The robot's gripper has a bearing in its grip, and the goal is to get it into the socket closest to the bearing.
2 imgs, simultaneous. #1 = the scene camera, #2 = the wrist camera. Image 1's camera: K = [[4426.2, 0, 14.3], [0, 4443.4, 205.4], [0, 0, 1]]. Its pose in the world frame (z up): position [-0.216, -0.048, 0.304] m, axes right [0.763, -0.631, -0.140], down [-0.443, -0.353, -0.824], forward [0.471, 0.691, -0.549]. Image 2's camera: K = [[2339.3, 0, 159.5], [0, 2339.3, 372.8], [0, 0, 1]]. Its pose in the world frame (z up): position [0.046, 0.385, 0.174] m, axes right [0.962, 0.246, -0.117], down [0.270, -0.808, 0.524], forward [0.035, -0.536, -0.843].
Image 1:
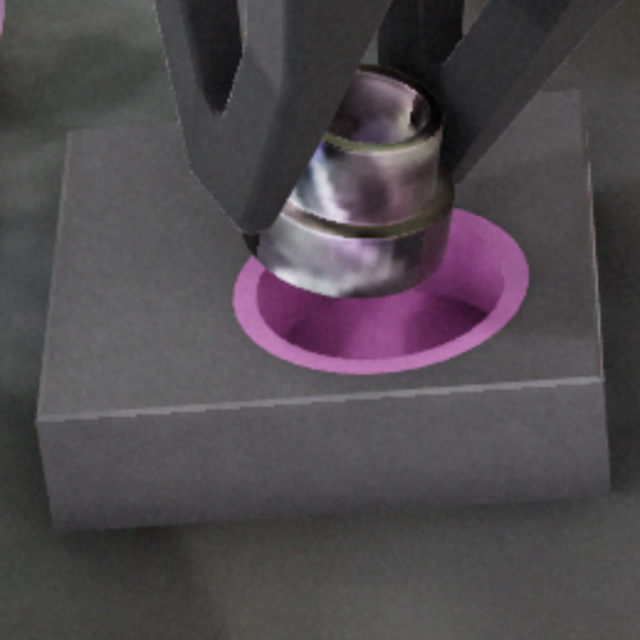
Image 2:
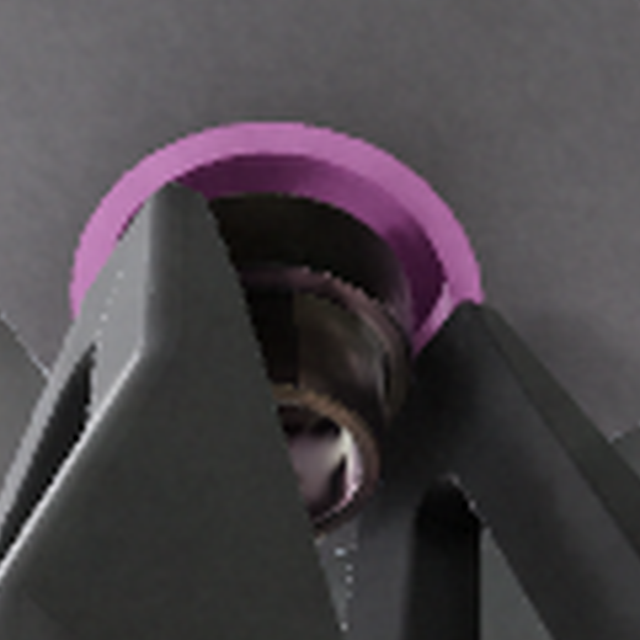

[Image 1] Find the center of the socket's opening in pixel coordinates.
(380, 285)

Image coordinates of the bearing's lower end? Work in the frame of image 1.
(342, 237)

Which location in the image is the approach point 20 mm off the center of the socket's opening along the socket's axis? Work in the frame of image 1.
(364, 144)

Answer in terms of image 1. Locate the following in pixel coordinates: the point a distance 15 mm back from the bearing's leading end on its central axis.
(359, 134)

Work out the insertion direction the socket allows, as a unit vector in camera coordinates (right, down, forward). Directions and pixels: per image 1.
[0.14, 0.82, 0.55]

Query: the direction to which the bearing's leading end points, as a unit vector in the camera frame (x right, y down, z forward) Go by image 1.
[-0.09, 0.81, 0.58]

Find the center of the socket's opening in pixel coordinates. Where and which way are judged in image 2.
(275, 308)

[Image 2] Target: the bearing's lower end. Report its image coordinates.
(260, 303)

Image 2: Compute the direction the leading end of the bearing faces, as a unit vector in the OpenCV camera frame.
[0.01, -0.69, 0.72]

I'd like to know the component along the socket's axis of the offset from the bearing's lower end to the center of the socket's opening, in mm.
6 mm

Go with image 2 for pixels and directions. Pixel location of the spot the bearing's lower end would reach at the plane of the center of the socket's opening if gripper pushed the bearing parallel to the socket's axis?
(266, 267)

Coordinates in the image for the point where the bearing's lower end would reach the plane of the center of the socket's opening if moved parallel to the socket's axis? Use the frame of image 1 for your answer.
(348, 280)

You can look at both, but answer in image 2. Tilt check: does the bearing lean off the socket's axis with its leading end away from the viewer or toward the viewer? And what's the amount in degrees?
toward, 11°

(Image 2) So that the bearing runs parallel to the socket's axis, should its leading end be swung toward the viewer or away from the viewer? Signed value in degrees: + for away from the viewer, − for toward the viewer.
+11

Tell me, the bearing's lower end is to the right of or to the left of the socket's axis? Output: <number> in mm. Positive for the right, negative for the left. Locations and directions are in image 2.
-1

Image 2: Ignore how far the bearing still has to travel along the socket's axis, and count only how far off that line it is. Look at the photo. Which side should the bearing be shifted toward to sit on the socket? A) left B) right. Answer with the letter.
B

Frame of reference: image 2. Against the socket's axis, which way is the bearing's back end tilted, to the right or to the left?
right

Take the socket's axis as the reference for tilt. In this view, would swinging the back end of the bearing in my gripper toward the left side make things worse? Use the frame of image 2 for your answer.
No

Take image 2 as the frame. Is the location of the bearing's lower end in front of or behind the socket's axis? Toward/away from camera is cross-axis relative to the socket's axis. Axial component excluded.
in front

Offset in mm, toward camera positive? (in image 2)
4 mm

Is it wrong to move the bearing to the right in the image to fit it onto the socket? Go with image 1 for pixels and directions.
No

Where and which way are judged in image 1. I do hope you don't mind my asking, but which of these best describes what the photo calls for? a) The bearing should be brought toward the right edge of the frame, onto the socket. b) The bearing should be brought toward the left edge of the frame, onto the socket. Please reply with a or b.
a
